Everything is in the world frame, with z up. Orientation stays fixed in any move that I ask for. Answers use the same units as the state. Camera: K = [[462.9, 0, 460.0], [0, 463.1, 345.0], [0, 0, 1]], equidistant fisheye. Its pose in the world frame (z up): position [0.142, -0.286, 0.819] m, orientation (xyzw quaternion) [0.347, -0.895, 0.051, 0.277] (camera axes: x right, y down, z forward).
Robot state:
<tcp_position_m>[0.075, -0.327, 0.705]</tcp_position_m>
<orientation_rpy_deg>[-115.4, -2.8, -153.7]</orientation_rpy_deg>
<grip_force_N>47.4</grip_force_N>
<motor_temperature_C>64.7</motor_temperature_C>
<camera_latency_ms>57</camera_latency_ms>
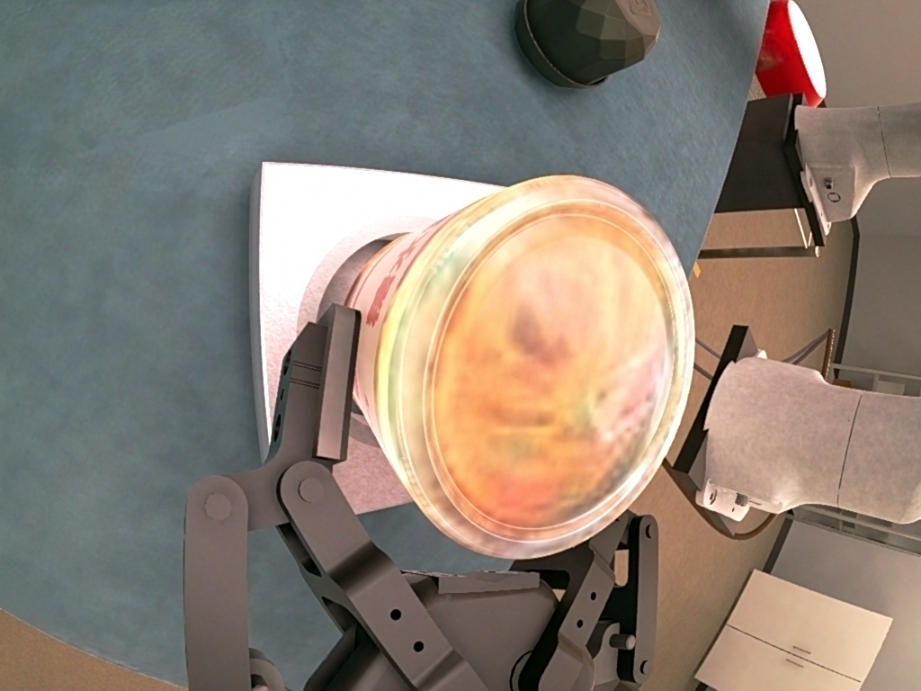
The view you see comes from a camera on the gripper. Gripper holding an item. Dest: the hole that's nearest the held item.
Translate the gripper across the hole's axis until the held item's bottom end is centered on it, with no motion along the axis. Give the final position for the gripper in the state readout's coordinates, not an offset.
[0.068, -0.330, 0.705]

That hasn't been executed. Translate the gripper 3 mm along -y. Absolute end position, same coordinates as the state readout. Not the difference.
[0.075, -0.330, 0.705]
